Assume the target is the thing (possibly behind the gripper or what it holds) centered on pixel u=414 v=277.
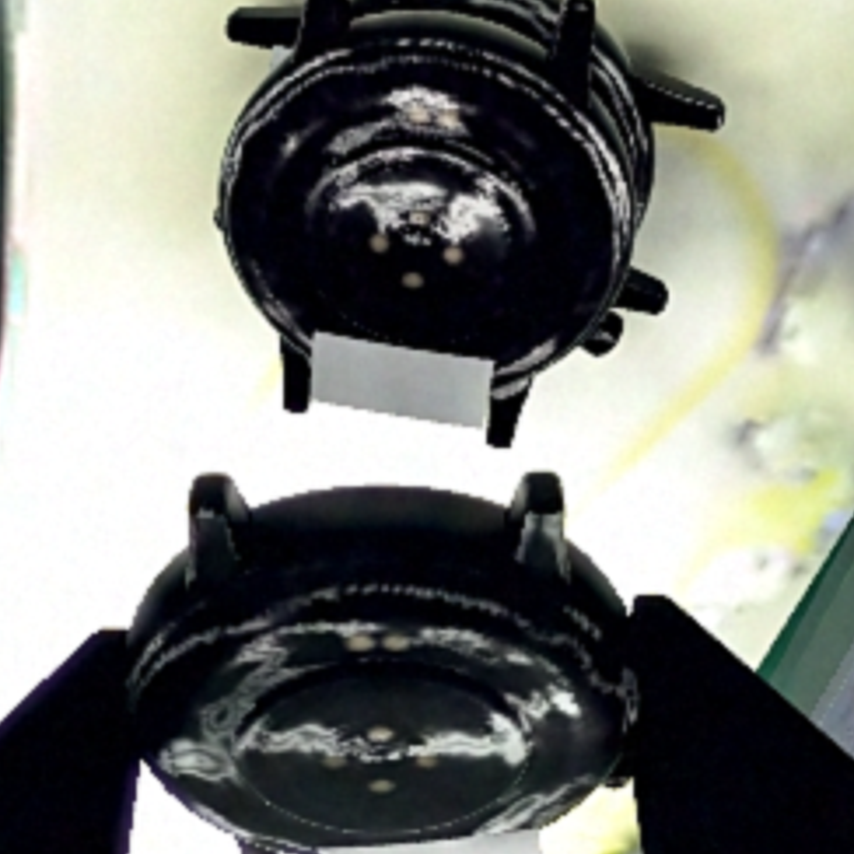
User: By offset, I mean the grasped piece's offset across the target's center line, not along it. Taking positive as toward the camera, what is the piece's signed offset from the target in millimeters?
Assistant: -19 mm

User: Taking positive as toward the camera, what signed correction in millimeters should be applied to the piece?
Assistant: +19 mm

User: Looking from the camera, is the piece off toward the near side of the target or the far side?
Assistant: Far side

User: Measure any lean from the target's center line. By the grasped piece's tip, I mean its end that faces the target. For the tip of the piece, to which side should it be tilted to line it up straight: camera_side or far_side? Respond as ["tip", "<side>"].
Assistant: ["tip", "far_side"]

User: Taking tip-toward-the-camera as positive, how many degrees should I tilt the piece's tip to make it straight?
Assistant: -3 degrees

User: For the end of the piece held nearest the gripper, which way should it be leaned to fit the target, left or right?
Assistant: left

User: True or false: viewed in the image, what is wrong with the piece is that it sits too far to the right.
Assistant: True

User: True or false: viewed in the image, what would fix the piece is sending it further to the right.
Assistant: False
